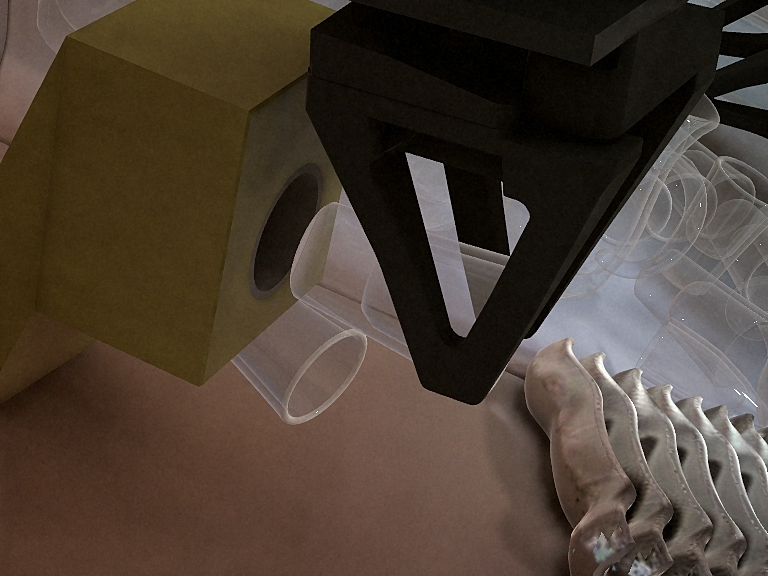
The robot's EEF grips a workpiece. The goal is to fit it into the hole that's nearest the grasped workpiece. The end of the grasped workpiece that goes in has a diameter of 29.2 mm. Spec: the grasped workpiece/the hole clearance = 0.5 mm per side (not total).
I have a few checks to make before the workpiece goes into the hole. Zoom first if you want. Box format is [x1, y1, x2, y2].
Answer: [220, 40, 560, 380]
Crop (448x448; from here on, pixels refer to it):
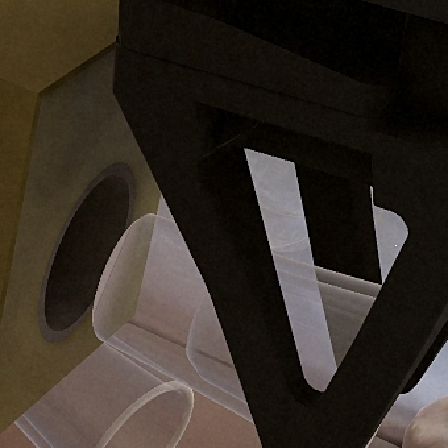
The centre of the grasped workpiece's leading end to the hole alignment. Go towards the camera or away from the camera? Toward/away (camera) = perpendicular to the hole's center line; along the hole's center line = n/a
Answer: towards
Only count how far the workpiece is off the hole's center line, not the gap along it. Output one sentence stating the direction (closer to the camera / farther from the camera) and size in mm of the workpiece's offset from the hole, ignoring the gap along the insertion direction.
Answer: The workpiece is 3.0 mm farther from the camera.
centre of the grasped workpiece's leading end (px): (122, 275)
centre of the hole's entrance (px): (87, 253)
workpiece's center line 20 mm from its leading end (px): (222, 317)
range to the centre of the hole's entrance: 42.3 cm
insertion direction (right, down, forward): [-0.88, -0.38, 0.27]
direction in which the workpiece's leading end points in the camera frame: [-0.89, -0.38, 0.25]
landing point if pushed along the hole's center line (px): (90, 261)
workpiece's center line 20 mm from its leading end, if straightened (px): (221, 317)
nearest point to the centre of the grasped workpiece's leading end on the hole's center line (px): (120, 267)
